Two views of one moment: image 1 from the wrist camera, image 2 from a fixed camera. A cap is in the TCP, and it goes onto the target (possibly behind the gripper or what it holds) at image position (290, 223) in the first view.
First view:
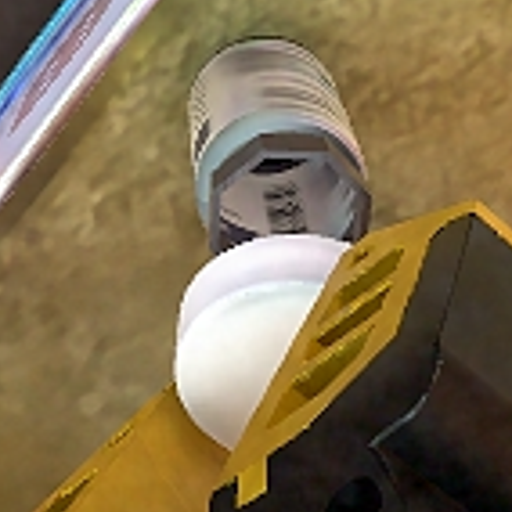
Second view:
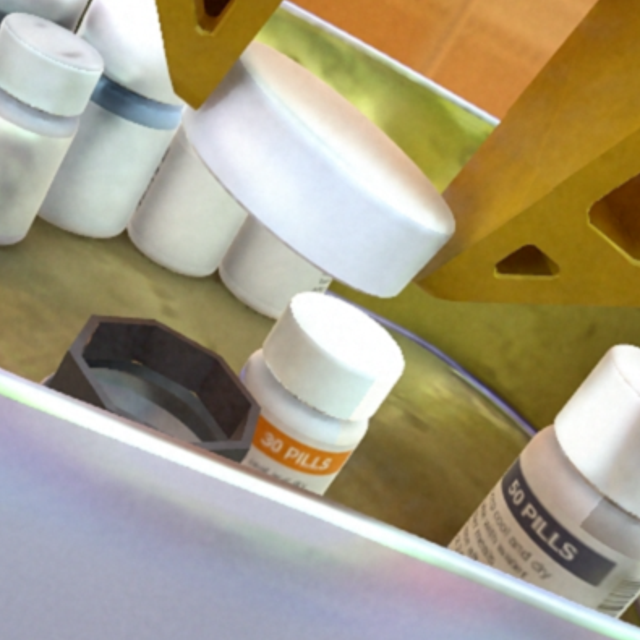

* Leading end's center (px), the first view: (297, 327)
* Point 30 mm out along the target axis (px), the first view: (313, 326)
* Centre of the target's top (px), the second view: (169, 379)
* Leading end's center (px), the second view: (292, 200)
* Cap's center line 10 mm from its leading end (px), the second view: (347, 136)
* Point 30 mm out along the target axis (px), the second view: (281, 189)
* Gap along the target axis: 30 mm
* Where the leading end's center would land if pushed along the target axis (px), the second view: (178, 391)
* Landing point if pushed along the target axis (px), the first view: (276, 224)
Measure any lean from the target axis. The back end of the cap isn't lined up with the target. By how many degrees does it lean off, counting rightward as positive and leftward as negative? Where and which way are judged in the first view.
-7°
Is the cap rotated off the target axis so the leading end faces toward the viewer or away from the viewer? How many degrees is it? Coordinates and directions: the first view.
8 degrees toward
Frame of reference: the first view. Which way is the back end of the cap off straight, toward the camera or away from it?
Away from the camera, by 8°.
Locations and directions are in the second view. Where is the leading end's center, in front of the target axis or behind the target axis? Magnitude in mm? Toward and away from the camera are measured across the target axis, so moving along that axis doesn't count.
1 mm in front
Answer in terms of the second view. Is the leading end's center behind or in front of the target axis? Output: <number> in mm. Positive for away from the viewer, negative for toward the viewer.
-1
